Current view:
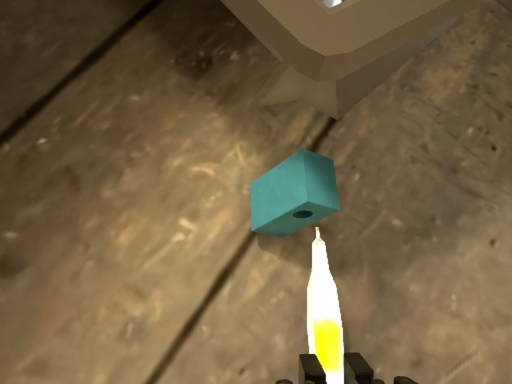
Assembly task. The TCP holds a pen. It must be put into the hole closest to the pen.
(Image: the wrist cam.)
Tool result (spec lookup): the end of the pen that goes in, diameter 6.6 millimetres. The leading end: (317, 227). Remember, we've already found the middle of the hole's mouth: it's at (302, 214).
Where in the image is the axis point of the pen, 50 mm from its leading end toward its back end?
(325, 335)
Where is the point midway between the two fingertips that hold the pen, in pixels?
(328, 372)
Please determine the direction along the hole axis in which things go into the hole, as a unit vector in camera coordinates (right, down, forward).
[-0.03, -0.90, 0.44]
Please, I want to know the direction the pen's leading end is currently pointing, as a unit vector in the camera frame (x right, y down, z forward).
[-0.03, -0.94, 0.33]
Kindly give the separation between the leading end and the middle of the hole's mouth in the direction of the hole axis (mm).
5.6 mm
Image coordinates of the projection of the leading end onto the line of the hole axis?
(303, 225)
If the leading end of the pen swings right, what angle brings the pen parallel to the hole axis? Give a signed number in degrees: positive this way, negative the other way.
-1
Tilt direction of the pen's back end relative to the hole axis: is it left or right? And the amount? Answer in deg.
Left, 1°
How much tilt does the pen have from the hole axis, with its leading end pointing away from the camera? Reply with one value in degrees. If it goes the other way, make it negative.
-6
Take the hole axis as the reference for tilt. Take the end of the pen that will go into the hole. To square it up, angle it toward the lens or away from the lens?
Away from the lens
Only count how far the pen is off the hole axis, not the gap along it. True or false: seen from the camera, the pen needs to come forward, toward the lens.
True
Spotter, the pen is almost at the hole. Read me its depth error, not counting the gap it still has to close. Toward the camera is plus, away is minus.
-4.2 mm
